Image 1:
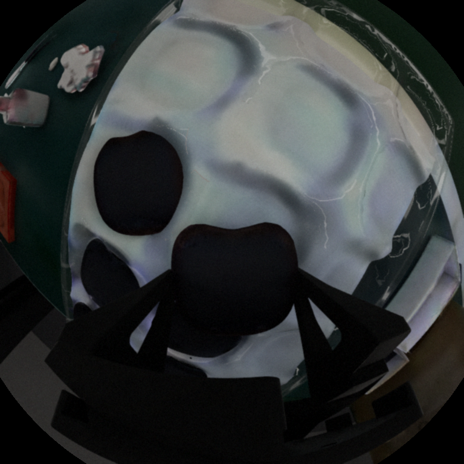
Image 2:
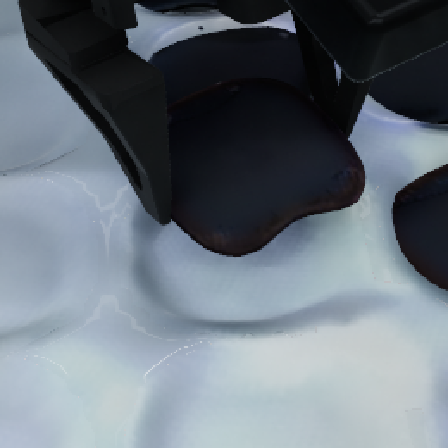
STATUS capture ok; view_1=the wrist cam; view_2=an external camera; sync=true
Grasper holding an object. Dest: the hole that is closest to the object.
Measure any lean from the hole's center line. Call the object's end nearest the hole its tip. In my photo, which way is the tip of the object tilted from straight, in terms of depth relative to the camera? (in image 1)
Away from the camera
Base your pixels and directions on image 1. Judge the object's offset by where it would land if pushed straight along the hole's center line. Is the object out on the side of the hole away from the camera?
Yes
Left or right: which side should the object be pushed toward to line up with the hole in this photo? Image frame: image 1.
right
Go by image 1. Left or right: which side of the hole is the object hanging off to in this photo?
left
